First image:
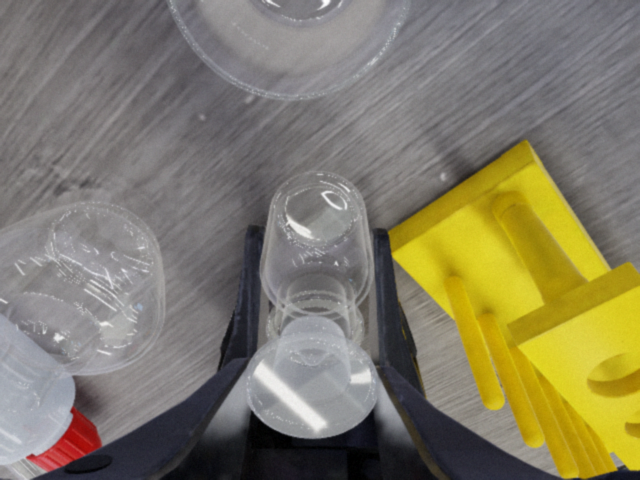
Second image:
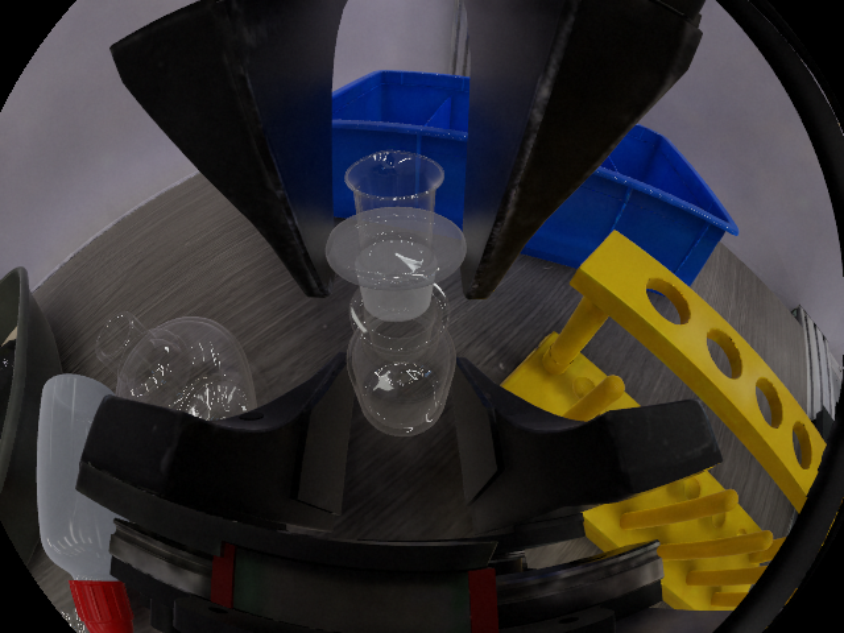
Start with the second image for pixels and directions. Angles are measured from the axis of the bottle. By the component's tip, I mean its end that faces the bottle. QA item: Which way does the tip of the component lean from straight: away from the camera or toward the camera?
The tip leans 9° toward the camera.
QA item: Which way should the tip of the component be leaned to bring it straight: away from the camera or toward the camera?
The tip should be leaned 9° away from the camera.
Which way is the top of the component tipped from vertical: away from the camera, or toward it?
away
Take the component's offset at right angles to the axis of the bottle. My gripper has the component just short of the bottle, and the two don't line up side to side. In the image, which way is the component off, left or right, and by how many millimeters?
Left, 1 mm
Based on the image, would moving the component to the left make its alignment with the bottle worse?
Yes
